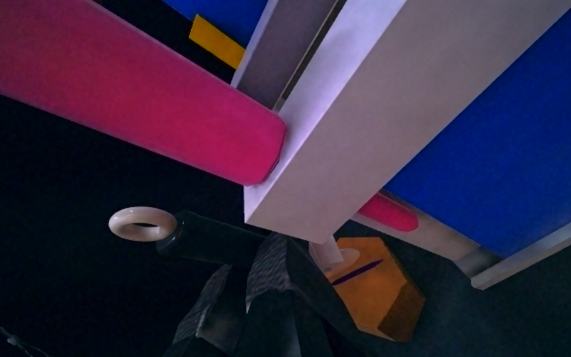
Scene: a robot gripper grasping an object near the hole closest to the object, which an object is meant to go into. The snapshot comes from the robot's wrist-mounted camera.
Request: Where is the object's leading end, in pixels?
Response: (339, 271)

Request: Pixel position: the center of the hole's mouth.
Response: (354, 273)

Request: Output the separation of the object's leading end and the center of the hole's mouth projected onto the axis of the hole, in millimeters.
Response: 13.8

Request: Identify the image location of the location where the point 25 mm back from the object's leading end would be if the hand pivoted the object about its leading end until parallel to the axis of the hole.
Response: (317, 253)

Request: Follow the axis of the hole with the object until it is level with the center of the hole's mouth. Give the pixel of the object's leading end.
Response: (349, 279)

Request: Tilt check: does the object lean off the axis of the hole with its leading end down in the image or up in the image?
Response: Up

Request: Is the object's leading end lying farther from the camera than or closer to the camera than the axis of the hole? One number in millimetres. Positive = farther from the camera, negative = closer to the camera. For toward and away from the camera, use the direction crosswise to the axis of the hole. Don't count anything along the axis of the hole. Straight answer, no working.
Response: 0.4

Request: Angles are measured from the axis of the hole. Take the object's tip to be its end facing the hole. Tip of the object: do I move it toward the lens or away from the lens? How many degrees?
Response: Toward the lens, 15°

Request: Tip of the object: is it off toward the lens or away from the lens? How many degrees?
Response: Away from the lens, 15°

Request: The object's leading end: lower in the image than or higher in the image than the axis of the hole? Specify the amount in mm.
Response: 5.2 mm lower

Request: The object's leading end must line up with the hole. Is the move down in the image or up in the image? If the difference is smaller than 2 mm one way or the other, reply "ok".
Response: Up

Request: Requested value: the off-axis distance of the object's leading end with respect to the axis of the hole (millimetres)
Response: 5.2
